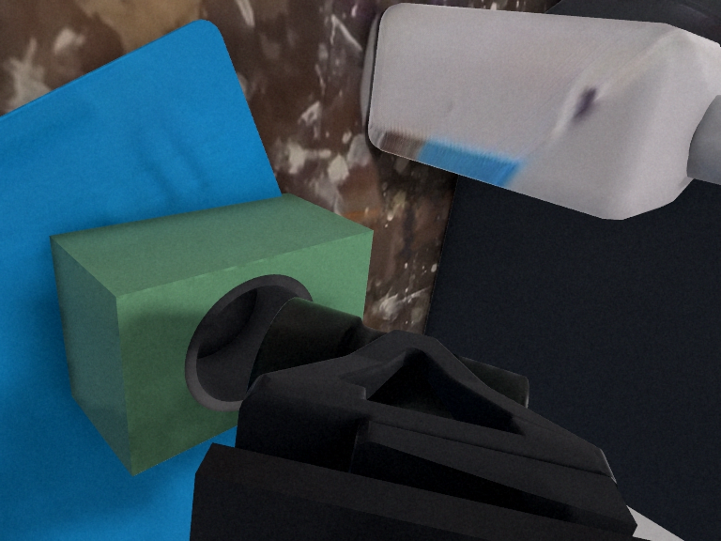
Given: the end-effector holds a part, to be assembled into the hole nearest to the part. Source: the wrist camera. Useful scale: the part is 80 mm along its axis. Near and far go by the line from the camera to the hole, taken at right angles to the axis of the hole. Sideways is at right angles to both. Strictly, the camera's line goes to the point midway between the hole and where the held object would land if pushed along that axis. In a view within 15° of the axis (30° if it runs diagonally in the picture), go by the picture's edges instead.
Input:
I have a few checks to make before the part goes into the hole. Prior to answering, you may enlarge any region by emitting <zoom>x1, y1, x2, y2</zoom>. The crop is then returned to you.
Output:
<zoom>50, 121, 470, 541</zoom>
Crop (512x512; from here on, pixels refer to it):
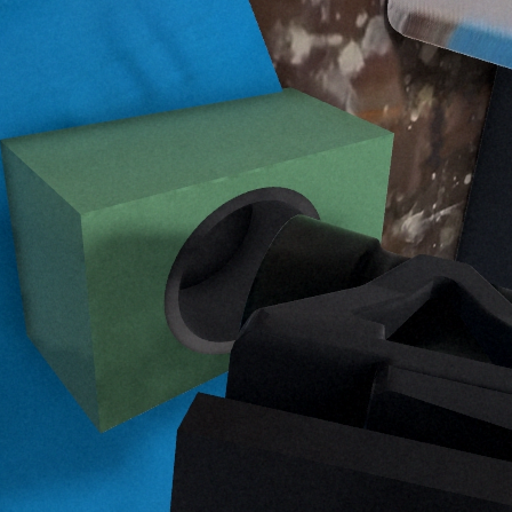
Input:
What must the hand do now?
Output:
Tilt the part's tail end 17.2 degrees toward the bottom of the picture and 24.2 degrees toward the viewer, pivoting on its leading end. Move the part 3.7 mm away from the viewer. Then slide it straight in.
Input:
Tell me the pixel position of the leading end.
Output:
(274, 288)
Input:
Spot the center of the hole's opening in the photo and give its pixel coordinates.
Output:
(251, 272)
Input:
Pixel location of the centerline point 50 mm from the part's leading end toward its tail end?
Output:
(448, 348)
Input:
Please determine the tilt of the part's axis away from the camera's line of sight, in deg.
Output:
74.5 degrees
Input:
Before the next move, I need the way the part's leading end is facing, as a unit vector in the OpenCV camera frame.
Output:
[-0.94, -0.29, 0.17]
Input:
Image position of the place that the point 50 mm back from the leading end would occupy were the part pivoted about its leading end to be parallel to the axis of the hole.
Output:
(406, 388)
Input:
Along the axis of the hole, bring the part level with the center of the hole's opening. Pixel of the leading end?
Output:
(244, 265)
